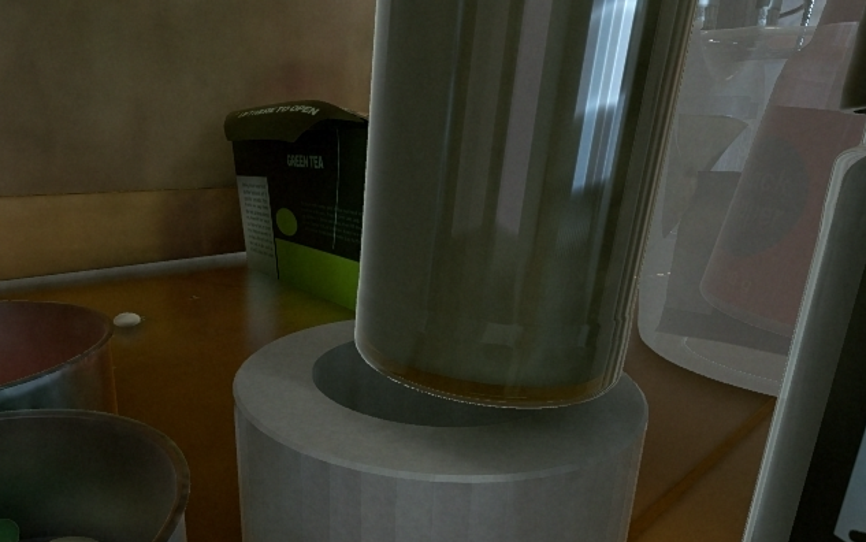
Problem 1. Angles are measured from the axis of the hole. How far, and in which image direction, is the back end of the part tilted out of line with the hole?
3° to the right
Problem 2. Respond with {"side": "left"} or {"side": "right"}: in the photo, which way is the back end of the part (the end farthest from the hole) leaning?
{"side": "right"}
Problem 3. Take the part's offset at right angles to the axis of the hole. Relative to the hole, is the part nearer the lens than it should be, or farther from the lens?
Nearer
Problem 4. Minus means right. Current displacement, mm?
-8.3 mm
